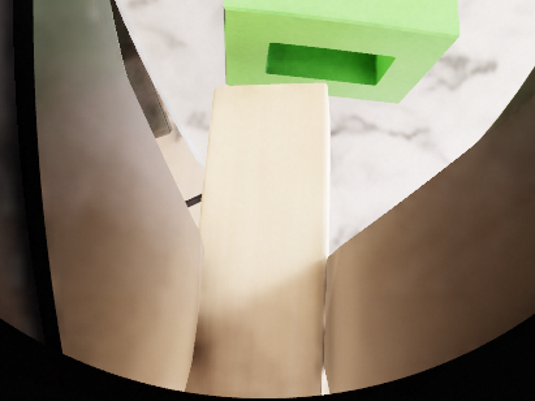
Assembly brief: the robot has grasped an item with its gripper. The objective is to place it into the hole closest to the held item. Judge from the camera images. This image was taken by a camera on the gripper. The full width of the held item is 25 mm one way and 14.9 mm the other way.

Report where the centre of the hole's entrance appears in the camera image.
x=327, y=65
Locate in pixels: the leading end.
x=274, y=100
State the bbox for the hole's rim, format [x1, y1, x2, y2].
[264, 42, 396, 85]
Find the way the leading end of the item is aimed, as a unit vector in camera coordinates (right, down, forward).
[0.06, -0.89, 0.45]
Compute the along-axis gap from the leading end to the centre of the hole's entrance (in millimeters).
11.6 mm
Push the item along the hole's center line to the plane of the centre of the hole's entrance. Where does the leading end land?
x=277, y=54
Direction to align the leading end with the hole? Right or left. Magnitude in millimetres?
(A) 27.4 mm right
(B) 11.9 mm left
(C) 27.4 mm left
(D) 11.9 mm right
D
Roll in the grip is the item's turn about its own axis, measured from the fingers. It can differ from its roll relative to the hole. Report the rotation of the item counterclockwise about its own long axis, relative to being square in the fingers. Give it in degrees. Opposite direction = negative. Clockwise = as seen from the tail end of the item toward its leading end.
12
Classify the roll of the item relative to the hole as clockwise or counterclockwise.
Counterclockwise
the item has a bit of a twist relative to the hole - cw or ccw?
ccw
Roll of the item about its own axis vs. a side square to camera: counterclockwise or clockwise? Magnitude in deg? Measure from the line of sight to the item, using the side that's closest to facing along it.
Counterclockwise, 9 deg
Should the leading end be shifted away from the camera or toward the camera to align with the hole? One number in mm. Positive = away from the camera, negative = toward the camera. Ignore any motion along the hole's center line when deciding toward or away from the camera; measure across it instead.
4.3
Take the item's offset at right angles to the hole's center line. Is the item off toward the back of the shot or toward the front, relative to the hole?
Toward the front
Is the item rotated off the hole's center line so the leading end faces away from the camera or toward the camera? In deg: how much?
Away, 12 deg
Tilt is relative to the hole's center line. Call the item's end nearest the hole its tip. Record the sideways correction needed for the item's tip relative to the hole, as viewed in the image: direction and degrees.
Right, 2°
